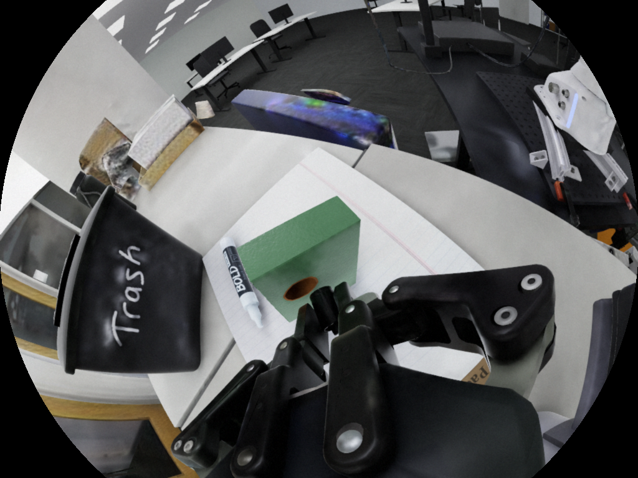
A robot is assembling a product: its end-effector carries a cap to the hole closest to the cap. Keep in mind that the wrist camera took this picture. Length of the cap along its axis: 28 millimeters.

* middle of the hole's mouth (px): (301, 289)
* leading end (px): (320, 292)
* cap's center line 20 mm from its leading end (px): (335, 320)
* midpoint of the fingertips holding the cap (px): (329, 306)
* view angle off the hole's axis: 66°
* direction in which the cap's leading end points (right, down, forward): [-0.42, -0.71, 0.56]
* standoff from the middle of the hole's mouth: 8.7 mm
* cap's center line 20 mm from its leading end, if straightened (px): (338, 319)
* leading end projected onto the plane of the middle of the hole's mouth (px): (313, 281)
